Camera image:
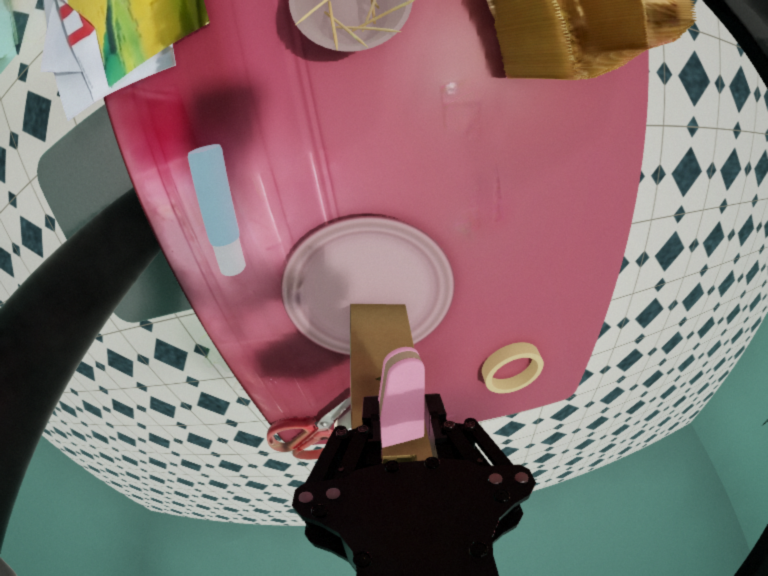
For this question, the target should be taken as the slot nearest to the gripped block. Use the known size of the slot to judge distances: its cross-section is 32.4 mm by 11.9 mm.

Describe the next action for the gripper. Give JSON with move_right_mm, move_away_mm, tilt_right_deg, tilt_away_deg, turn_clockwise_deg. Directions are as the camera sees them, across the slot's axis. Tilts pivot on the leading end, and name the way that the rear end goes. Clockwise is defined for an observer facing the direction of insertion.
{"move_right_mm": 0.0, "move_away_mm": -14.6, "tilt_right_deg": 3, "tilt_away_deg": 3, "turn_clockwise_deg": 11}
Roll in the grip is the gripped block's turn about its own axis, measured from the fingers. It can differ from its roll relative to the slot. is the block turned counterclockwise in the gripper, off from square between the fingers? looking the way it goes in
yes
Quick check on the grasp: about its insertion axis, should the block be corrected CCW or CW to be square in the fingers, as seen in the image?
CW
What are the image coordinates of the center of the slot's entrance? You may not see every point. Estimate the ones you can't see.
[391, 464]
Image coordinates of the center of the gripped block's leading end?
[398, 437]
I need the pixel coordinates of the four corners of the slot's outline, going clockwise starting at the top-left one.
[364, 456], [416, 454], [419, 471], [365, 473]
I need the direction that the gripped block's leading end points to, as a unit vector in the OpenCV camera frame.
[-0.01, 0.78, 0.62]
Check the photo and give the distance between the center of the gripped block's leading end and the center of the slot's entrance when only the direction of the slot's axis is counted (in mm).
10.5 mm
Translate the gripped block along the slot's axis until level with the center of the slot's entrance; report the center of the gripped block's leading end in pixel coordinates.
[396, 444]
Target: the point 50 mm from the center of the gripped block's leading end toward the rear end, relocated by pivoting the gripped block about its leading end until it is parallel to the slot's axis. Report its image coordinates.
[409, 390]
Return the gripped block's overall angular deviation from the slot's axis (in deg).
5°
